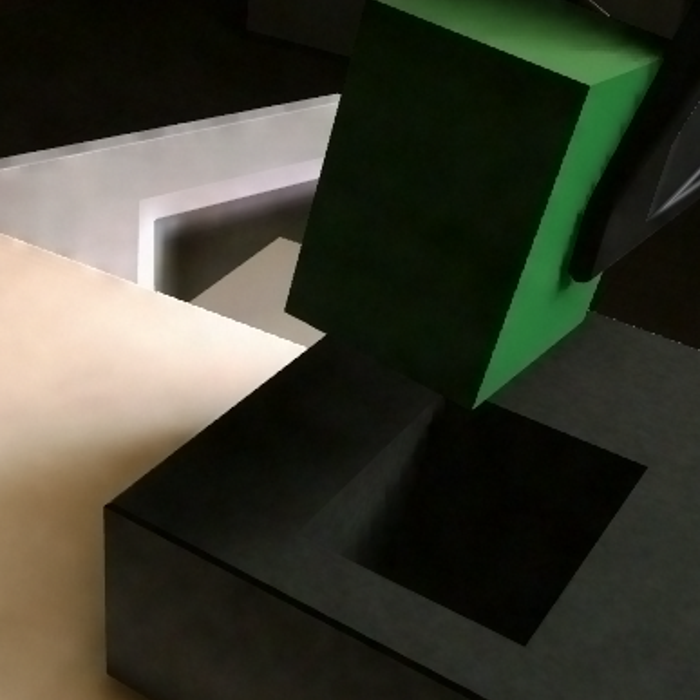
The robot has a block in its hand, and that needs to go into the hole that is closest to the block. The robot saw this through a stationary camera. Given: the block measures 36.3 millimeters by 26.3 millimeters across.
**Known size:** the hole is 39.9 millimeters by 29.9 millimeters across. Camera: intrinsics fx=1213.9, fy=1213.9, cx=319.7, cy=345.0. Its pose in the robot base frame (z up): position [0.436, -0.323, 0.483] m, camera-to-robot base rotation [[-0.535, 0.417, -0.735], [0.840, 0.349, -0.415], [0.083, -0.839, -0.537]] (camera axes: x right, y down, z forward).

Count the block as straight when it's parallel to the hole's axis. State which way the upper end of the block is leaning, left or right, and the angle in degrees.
Right, 8 degrees
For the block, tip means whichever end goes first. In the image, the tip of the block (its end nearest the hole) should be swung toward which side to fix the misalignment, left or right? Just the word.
right
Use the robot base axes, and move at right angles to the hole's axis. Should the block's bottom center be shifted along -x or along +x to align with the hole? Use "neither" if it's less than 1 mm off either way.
+x
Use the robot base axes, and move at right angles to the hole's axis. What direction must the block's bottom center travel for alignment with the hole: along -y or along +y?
+y
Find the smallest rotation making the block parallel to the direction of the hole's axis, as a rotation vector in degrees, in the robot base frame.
[6, 8, 0]
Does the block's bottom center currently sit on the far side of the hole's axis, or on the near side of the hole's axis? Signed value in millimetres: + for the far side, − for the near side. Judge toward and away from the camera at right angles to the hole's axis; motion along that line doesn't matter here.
14
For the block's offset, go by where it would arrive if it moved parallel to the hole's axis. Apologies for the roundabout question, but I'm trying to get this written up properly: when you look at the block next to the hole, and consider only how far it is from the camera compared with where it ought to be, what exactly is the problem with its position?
It's too far from the camera
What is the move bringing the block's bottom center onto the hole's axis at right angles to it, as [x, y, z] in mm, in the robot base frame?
[9.8, 13.4, 0.0]
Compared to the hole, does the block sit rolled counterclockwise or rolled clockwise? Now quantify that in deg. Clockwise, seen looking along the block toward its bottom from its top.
clockwise, 1 deg
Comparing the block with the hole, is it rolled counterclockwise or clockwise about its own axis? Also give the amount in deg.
clockwise, 1 deg
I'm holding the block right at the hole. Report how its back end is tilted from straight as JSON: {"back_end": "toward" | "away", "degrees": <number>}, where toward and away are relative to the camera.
{"back_end": "away", "degrees": 5}
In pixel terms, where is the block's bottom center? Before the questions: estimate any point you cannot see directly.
(442, 316)
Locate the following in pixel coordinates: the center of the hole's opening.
(481, 498)
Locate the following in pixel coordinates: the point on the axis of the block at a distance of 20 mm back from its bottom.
(490, 175)
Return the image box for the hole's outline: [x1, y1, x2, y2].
[296, 385, 648, 646]
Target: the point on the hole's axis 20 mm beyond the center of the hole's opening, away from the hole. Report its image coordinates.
(508, 366)
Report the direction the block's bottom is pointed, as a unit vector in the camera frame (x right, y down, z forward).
[-0.24, 0.85, 0.47]
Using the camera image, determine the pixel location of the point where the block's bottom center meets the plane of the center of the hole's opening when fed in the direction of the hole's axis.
(425, 422)
